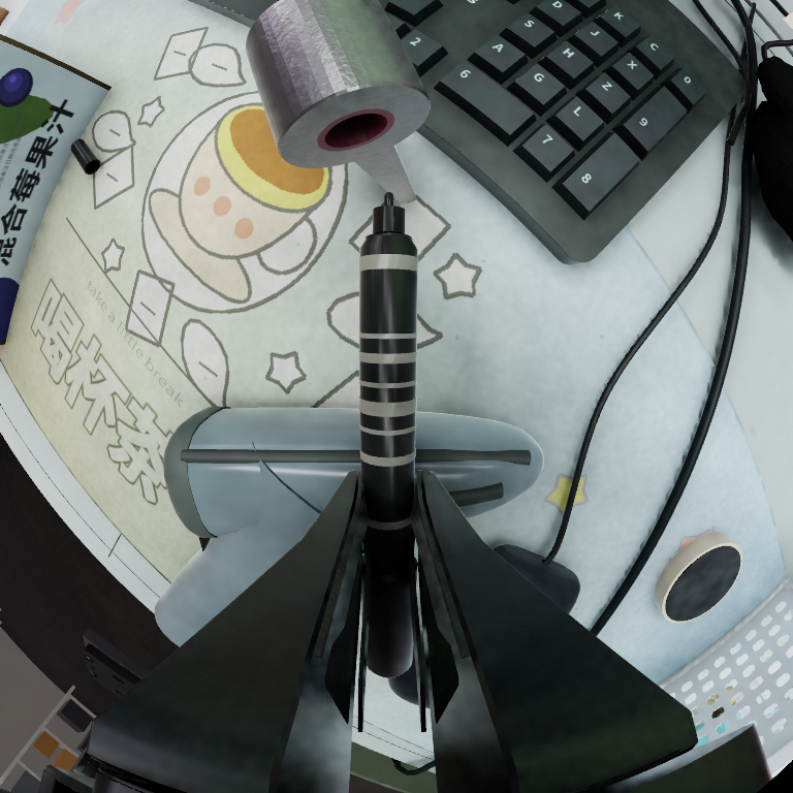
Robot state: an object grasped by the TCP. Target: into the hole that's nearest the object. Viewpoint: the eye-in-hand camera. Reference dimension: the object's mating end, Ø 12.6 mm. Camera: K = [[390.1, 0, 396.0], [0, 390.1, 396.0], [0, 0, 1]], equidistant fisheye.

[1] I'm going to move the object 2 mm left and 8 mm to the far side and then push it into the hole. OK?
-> Not yet. That move goes the wrong way. Tilt the object's back end 20° right, pivoting on its leading end. Shift the object 2 mm left and 8 mm to the near side. Then push it straight in.
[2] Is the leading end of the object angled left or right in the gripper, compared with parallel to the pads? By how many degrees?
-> 0°
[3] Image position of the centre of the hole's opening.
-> [356, 131]
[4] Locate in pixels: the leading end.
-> [389, 192]
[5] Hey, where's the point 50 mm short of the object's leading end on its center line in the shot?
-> [387, 417]
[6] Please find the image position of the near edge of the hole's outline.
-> [350, 117]
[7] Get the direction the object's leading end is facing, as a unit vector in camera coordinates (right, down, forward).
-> [0.01, -0.98, -0.21]
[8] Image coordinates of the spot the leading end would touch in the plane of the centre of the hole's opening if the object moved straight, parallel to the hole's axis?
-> [369, 142]
